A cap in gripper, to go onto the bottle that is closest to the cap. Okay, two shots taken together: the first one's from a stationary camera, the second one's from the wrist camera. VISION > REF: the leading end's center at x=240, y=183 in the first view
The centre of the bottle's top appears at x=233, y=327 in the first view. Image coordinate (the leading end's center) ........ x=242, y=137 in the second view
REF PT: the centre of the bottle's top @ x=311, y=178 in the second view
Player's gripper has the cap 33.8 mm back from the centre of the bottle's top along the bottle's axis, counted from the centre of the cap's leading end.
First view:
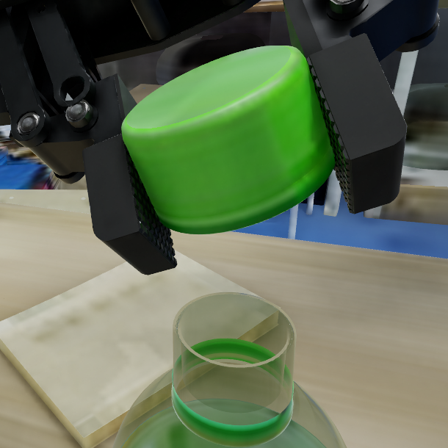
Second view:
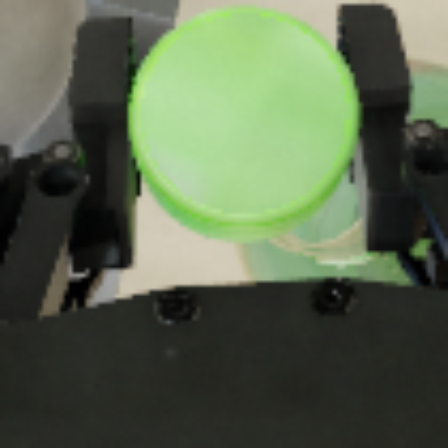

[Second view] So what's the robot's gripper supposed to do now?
Tilt the cap's rear end 10 degrees toward the bottom of the picture and 18 degrees to the far side, pivoting on its leading end. Move the cap 1.7 mm toward the bottom of the picture. Then slide it straight on.
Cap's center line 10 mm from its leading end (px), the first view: x=222, y=130
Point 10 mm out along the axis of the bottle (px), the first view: x=235, y=289
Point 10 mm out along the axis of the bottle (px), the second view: x=292, y=171
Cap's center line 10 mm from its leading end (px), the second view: x=241, y=122
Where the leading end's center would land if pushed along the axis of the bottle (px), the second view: x=313, y=168
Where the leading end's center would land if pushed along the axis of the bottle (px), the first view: x=231, y=333
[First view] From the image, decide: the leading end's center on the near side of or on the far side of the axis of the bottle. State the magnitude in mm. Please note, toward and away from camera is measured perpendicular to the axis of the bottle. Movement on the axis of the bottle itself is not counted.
1.7 mm to the near side
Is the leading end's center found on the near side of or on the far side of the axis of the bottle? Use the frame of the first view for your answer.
Near side
